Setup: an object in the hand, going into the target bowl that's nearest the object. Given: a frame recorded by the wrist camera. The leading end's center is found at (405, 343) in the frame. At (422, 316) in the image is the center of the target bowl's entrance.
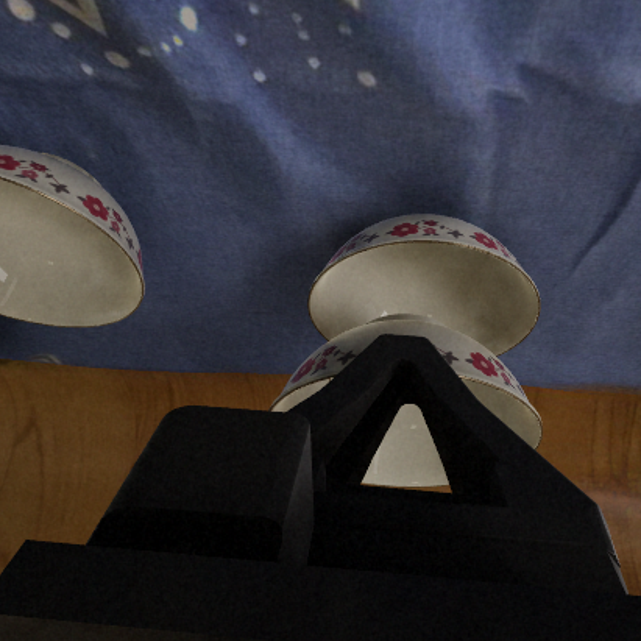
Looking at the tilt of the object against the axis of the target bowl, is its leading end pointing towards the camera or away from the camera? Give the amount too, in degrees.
away, 3 degrees
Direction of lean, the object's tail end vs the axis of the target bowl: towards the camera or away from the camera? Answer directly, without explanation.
towards
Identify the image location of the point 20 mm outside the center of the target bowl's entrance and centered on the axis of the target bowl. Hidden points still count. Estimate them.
(422, 361)
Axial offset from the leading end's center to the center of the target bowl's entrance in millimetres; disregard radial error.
12.2 mm
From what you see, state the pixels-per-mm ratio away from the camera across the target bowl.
1.4
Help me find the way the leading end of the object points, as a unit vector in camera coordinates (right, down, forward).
[0.03, -0.74, 0.67]
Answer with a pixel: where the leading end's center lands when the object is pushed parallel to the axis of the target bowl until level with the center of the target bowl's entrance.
(406, 316)
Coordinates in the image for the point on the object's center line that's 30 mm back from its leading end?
(403, 417)
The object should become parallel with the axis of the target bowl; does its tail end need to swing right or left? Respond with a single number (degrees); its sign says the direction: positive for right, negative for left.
0
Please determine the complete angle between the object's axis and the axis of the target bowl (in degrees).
3 degrees
